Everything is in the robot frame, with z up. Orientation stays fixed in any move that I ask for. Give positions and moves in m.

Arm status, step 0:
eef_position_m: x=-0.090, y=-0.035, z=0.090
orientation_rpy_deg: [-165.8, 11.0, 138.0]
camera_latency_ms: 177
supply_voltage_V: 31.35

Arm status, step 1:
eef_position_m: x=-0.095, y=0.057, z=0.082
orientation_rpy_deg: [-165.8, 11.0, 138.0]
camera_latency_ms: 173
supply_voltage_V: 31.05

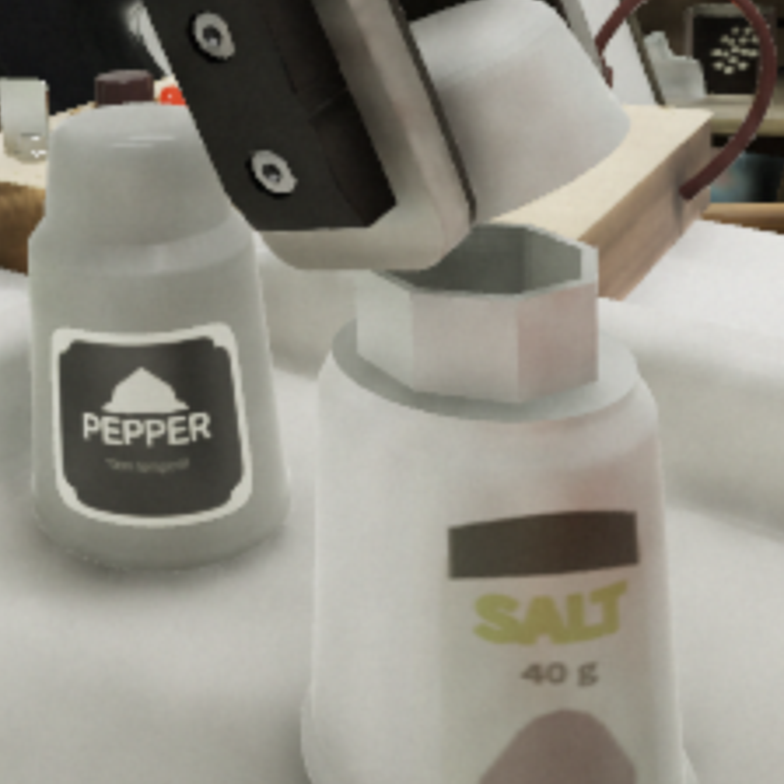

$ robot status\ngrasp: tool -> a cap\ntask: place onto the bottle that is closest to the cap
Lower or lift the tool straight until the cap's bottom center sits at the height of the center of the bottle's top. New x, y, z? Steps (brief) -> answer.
Now at x=-0.095, y=0.057, z=0.082
Move by x=0.000, y=0.000, z=-0.011
x: -0.095 + 0.000 = -0.095
y: 0.057 + 0.000 = 0.057
z: 0.082 - 0.011 = 0.071
Answer: x=-0.095, y=0.057, z=0.071
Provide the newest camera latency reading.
173 ms
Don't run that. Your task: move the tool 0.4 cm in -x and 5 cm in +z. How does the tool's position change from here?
x=-0.004, y=0.000, z=0.050
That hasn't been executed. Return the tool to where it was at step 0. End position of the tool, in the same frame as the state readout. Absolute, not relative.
x=-0.090, y=-0.035, z=0.090
